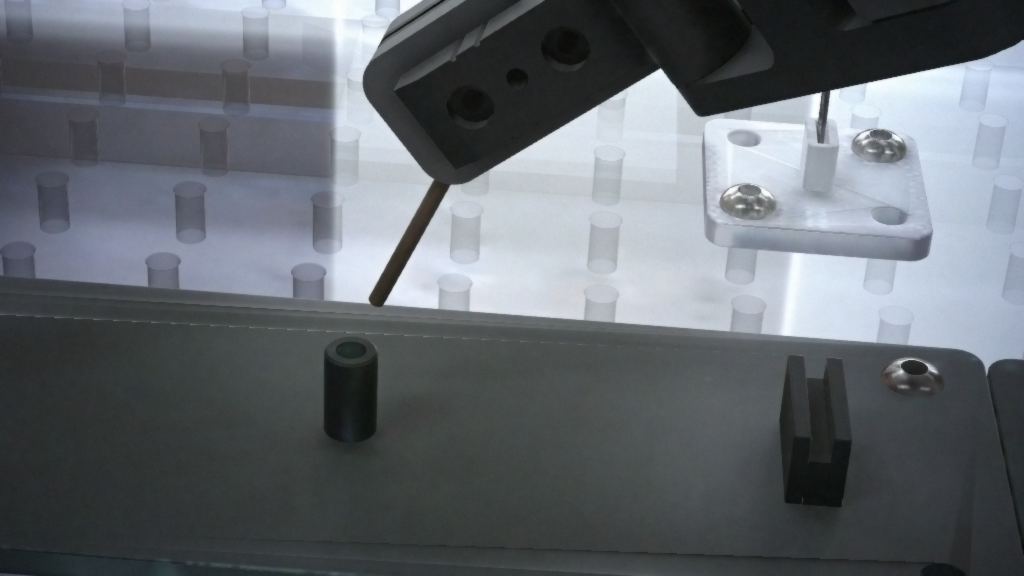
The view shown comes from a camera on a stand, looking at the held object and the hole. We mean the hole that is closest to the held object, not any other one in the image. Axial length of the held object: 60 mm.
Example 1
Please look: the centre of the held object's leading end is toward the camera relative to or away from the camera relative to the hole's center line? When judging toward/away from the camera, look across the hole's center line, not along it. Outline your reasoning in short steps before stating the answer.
Bottom at (375, 302), hole at (351, 350)
Gap along the axis ≈ 4.2 mm
Pushed straight in, it lands at (375, 325)
Its miss has a component of 24.5 px away from the camera
Scale that way ≈ 3.71 px/mm
Offset = 24.5 / 3.71 = 6.6 mm
Answer: Away
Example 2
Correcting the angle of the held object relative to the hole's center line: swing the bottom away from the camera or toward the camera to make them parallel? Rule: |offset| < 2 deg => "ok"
Toward
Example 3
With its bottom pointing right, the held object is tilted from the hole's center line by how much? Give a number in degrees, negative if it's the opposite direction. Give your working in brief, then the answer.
Bottom at (375, 302)
20 mm back along its center line: (431, 200)
If it were straight, that would be at (377, 185)
The difference has a component of 54.3 px right
At about 6.94 px/mm, that's 54.3 / 6.94 = 7.8 mm
Its top leans asin(7.8 / 20) = 23° that way, so its bottom points left
Answer: -23
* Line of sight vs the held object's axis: 57 deg
